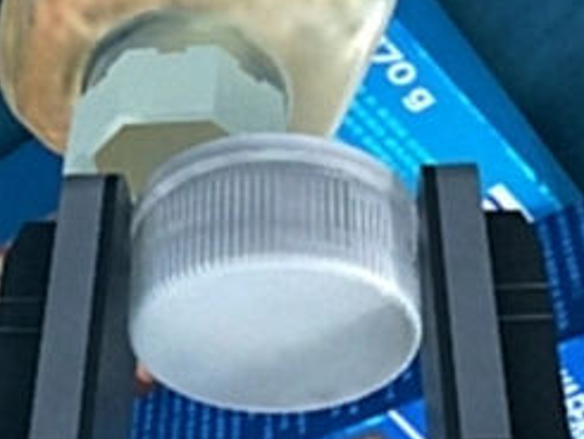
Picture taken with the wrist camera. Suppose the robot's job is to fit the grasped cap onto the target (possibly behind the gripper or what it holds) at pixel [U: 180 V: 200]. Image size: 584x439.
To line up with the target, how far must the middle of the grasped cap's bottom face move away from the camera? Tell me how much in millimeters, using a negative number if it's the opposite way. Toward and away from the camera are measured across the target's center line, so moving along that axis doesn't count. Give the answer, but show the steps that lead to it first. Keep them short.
Leading end at (275, 227), target at (180, 200)
Gap along the axis ≈ 7.4 mm
Pushed straight on, it lands at (274, 190)
Its miss has a component of 13.1 px closer to the camera
Scale that way ≈ 5.68 px/mm
Offset = 13.1 / 5.68 = 2.3 mm
=> 2.3

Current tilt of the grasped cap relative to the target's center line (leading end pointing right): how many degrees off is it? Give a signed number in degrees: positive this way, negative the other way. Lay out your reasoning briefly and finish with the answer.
Leading end at (275, 227)
10 mm back along its center line: (275, 291)
If it were straight, that would be at (275, 282)
The difference has a component of 0.1 px left
At about 8.11 px/mm, that's 0.1 / 8.11 = 0.0 mm
Its back end leans asin(0.0 / 10) = 0° that way
=> 0

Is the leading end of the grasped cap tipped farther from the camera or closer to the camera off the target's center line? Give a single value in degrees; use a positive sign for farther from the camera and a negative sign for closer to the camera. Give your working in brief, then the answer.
Leading end at (275, 227)
10 mm back along its center line: (275, 291)
If it were straight, that would be at (275, 282)
The difference has a component of 9.8 px farther from the camera
At about 5.72 px/mm, that's 9.8 / 5.72 = 1.7 mm
Its back end leans asin(1.7 / 10) = 10° that way, so its leading end points closer to the camera
=> -10

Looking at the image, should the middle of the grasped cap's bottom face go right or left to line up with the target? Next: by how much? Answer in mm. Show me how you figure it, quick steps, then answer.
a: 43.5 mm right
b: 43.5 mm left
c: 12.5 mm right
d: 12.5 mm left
Leading end at (275, 227), target at (180, 200)
Gap along the axis ≈ 7.4 mm
Pushed straight on, it lands at (274, 190)
Its miss has a component of 94.0 px right
Scale that way ≈ 7.51 px/mm
Offset = 94.0 / 7.51 = 12.5 mm
=> d

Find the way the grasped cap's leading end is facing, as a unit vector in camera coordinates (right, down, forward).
[-0.01, -0.82, 0.58]
